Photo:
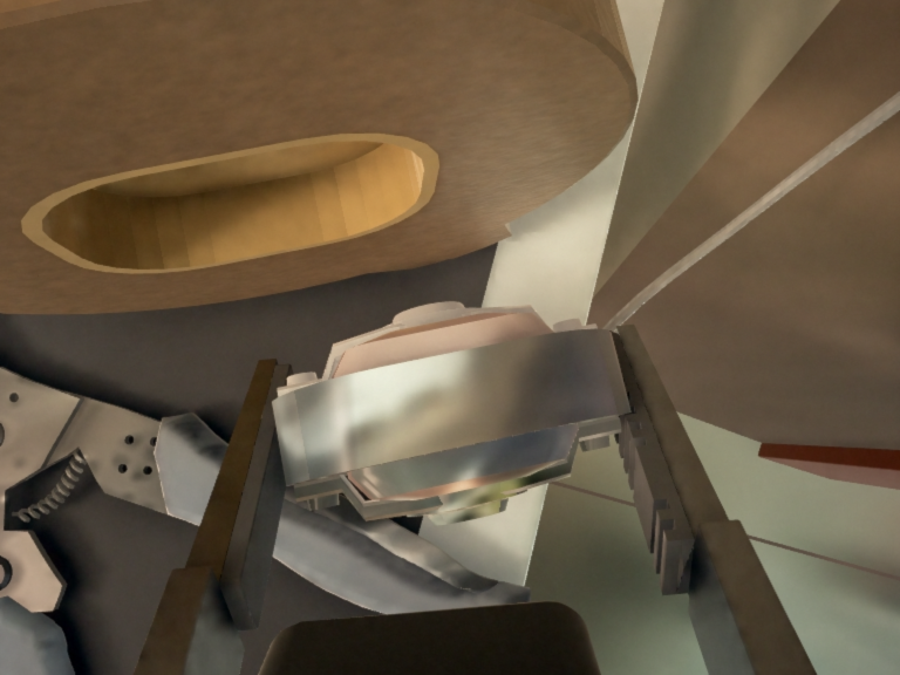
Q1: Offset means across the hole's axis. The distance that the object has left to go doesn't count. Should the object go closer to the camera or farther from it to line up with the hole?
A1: Closer

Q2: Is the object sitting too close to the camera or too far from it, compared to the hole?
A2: Too far

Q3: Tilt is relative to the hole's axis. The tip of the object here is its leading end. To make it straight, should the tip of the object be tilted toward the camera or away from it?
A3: The tip should be tilted 2° toward the camera.

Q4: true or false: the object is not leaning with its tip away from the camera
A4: false

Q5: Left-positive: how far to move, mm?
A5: 28.4 mm
